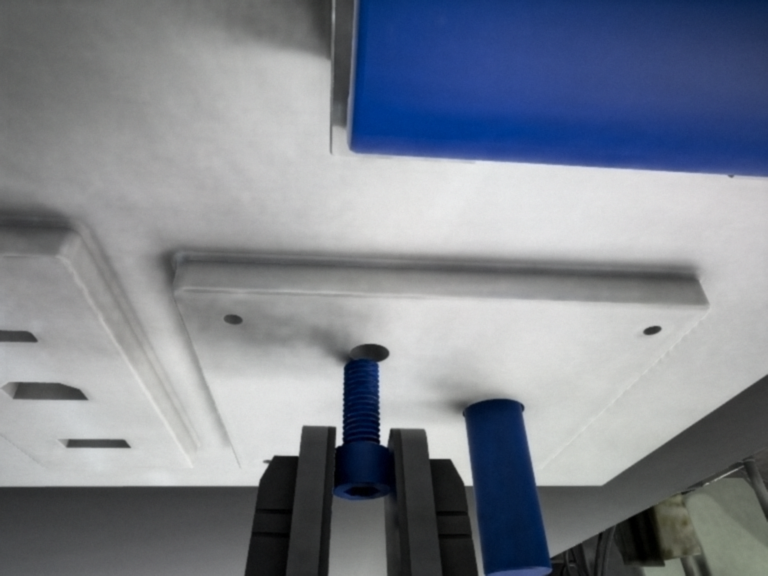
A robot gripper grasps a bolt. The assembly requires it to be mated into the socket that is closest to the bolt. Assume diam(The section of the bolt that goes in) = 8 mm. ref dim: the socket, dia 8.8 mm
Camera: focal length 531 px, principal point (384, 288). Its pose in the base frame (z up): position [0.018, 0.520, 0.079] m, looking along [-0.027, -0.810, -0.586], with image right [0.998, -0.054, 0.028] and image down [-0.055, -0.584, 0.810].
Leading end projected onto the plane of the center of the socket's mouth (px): (361, 360)
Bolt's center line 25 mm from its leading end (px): (361, 475)
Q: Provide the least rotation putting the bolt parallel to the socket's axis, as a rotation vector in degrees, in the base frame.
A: [1, 0, 0]
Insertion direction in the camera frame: [-0.03, -0.81, 0.59]
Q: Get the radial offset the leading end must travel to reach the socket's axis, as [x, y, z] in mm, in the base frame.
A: [2.1, 2.8, 0.0]
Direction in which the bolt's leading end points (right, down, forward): [-0.03, -0.80, 0.59]
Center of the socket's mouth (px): (369, 354)
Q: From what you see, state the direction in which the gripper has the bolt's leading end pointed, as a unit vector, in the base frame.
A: [0.00, -0.01, -1.00]
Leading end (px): (361, 366)
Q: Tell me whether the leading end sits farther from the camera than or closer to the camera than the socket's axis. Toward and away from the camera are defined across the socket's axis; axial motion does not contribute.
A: Farther
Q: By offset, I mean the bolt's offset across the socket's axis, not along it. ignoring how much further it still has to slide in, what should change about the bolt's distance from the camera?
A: make it closer
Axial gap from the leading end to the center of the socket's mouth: 0.0016 m
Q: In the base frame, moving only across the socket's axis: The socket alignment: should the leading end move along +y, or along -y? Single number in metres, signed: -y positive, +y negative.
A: -0.0028
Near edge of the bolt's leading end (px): (361, 357)
